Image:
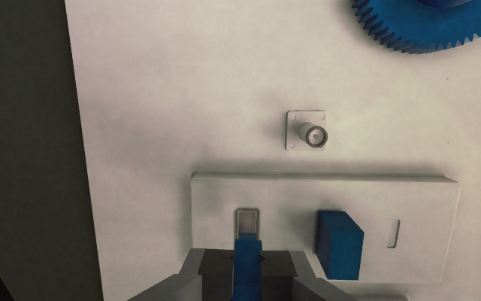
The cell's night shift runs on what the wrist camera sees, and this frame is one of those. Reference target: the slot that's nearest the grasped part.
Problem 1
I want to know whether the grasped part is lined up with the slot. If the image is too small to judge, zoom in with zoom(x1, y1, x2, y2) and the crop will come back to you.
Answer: zoom(190, 161, 330, 301)
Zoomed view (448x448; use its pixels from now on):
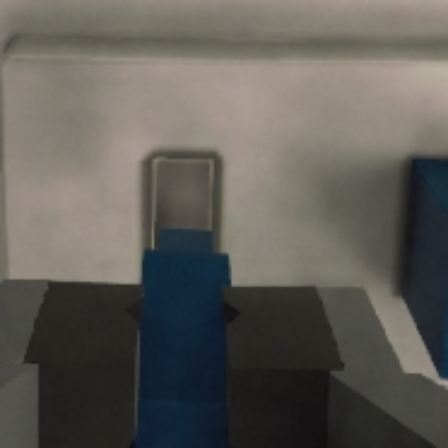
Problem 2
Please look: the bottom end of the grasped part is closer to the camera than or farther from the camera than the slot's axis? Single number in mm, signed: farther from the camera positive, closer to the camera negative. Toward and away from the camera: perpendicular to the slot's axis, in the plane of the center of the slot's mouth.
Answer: 0.0
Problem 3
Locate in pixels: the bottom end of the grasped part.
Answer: [185, 299]
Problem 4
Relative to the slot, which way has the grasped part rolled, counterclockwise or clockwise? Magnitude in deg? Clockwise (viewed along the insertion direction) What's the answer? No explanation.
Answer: 0°
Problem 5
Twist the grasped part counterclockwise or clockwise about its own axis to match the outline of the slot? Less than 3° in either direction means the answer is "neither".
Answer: neither
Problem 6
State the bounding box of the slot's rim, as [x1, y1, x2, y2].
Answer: [151, 158, 215, 288]
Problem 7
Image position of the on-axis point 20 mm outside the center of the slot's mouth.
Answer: [184, 316]
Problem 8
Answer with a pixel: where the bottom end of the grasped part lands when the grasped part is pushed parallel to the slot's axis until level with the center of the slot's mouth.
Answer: [183, 225]
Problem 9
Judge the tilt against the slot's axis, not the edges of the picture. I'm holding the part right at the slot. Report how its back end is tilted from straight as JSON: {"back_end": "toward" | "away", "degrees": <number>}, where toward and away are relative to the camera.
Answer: {"back_end": "toward", "degrees": 7}
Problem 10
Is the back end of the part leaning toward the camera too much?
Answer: Yes
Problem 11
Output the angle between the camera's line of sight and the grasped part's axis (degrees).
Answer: 28°
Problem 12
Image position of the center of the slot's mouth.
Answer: [182, 224]
